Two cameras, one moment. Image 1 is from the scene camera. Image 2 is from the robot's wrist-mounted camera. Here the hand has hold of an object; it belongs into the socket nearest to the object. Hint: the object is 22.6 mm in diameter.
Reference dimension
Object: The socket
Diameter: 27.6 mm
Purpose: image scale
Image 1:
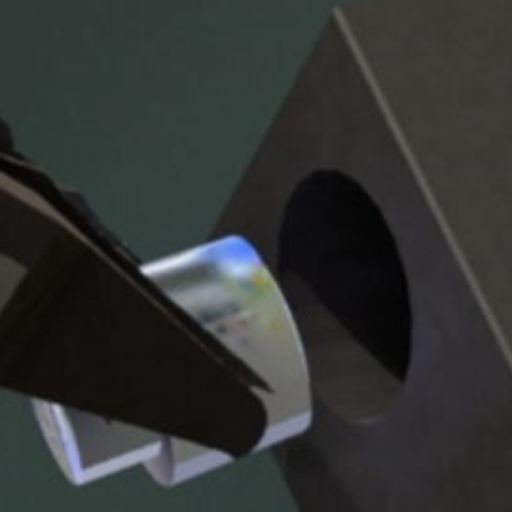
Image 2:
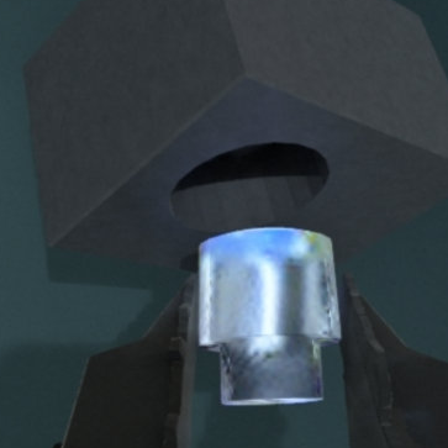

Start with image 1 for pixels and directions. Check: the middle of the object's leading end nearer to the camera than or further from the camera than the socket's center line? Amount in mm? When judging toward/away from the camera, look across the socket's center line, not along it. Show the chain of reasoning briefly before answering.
Image 1: leading end at (276, 330), socket at (343, 297)
Image 2: leading end at (264, 240), socket at (249, 190)
Let g be the gap along the axis, d the offset away from image 1's camera, and s the offset downward in image 1
s ≈ 2.2 mm
In image 1 it looks 7.6 mm out along the axis: 0.87 g + 0.5 d = 7.6
In image 2 it looks 0.2 mm across the axis (right is positive): -0.98 d + 0.18 s = 0.2
Solving: g = 8.6 mm, d = 0.2 mm
=> Further, 0.2 mm
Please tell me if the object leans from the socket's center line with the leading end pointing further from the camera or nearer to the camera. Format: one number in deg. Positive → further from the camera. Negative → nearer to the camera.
-15
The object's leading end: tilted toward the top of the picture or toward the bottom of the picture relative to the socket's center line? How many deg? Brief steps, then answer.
Leading end at (276, 330)
20 mm back along its center line: (104, 394)
If it were straight, that would be at (111, 362)
The difference has a component of 30.1 px toward the bottom of the picture
At about 9.57 px/mm, that's 30.1 / 9.57 = 3.1 mm
Its tail end leans asin(3.1 / 20) = 9° that way, so its leading end points toward the top of the picture
=> Up, 9°
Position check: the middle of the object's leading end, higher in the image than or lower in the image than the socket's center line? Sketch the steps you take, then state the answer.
Leading end at (276, 330), socket at (343, 297)
Gap along the axis ≈ 8.6 mm
Pushed straight in, it lands at (346, 317)
Its miss has a component of 20.2 px toward the bottom of the picture
Scale that way ≈ 9.33 px/mm
Offset = 20.2 / 9.33 = 2.2 mm
=> Lower
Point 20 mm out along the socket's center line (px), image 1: (180, 328)
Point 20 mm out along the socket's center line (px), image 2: (279, 297)
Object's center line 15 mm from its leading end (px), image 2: (269, 330)
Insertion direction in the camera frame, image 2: [-0.24, -0.84, 0.48]
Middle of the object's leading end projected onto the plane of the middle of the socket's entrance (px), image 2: (252, 196)
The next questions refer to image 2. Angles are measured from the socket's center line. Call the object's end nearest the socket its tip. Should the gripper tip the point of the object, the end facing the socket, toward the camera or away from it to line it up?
Away from it
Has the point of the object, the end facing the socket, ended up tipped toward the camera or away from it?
Toward the camera
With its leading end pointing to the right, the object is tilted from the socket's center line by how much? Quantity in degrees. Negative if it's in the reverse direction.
12
